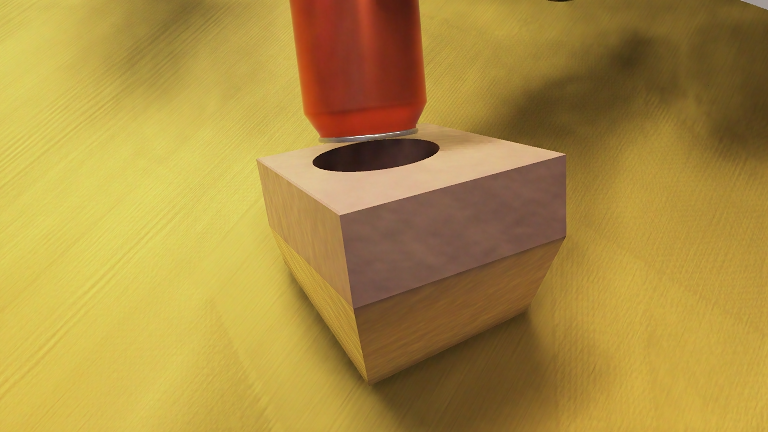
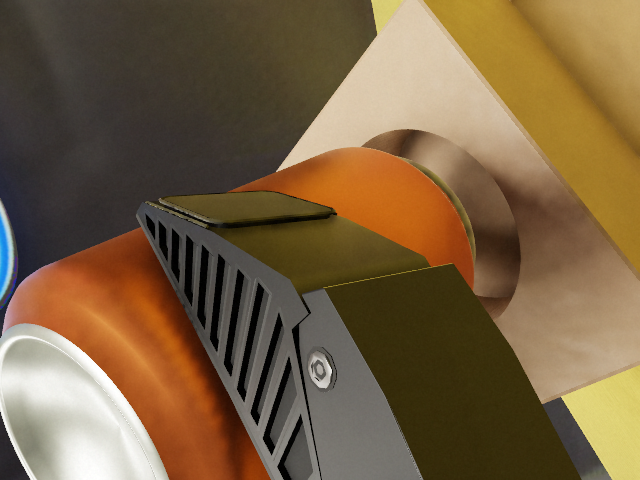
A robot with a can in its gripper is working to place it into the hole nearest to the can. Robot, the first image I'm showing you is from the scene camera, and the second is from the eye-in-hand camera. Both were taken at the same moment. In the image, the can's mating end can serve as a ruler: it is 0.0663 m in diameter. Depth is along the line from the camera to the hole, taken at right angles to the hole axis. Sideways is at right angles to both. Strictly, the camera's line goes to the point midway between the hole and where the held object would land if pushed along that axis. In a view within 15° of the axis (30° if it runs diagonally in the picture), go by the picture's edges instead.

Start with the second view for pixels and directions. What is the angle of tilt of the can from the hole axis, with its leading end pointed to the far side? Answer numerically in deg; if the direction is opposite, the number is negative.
7.7

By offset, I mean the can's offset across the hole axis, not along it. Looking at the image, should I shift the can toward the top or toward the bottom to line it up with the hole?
Shift it toward the bottom of the image.

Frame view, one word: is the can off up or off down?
up
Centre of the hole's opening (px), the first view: (375, 153)
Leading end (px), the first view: (368, 137)
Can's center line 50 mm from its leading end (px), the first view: (358, 41)
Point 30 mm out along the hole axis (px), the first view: (369, 98)
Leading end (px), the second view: (393, 239)
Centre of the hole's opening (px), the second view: (418, 237)
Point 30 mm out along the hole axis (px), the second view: (358, 271)
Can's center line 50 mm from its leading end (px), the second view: (297, 305)
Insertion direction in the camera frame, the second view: [0.68, -0.34, 0.65]
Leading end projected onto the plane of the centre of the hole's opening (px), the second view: (412, 229)
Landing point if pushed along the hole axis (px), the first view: (370, 154)

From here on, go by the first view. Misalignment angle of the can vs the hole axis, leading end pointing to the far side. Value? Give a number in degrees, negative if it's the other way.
-8.3
